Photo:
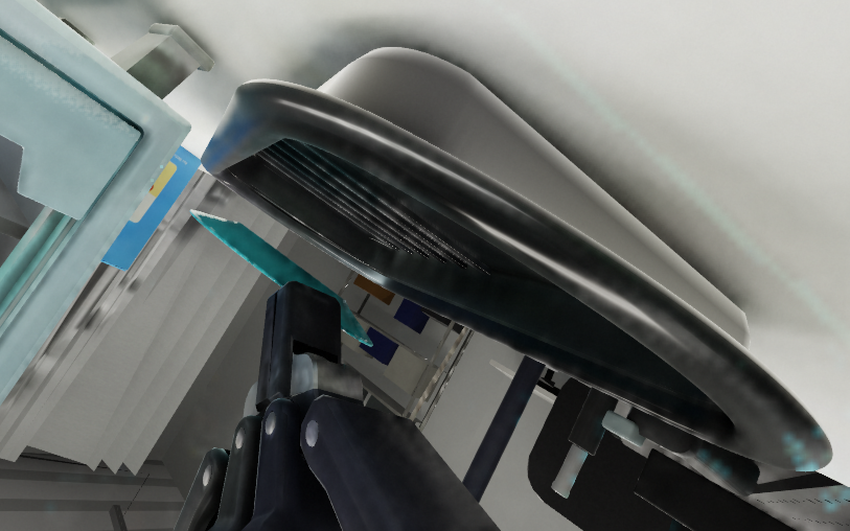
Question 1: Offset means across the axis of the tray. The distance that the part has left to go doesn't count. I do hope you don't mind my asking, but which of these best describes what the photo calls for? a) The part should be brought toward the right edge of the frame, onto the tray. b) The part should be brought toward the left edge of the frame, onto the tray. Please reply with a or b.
a
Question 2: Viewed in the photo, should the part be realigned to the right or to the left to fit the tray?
Right
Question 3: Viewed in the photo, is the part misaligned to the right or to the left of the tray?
Left
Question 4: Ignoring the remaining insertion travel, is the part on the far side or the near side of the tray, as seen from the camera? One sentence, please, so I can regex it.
It is on the far side.
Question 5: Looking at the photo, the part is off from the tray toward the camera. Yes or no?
No
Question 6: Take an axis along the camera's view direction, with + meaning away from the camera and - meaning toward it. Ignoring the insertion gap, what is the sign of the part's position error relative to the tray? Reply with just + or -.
+
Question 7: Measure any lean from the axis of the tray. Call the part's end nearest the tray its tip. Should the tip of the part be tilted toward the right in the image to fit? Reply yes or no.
no
